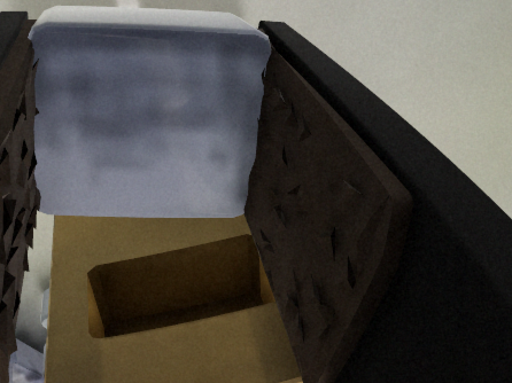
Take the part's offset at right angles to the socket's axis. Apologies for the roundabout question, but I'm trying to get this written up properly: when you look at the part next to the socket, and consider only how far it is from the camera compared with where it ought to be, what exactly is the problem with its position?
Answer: It's too close to the camera
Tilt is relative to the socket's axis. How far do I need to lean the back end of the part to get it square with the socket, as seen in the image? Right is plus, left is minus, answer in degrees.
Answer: -14°
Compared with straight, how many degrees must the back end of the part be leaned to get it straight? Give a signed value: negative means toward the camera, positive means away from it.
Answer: -4°
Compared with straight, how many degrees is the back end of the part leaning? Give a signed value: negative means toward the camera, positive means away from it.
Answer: +4°
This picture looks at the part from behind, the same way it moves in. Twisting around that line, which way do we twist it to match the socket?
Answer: Counterclockwise.
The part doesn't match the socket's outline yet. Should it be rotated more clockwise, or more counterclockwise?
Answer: It should be rotated more counterclockwise.
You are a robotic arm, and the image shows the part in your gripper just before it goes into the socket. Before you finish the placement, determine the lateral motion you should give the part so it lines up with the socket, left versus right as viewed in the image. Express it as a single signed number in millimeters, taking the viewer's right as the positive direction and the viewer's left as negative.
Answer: +4.2 mm
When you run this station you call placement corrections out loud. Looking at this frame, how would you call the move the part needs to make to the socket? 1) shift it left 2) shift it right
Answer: 2
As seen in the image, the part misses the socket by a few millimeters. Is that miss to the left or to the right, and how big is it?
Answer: To the left, 4.2 mm
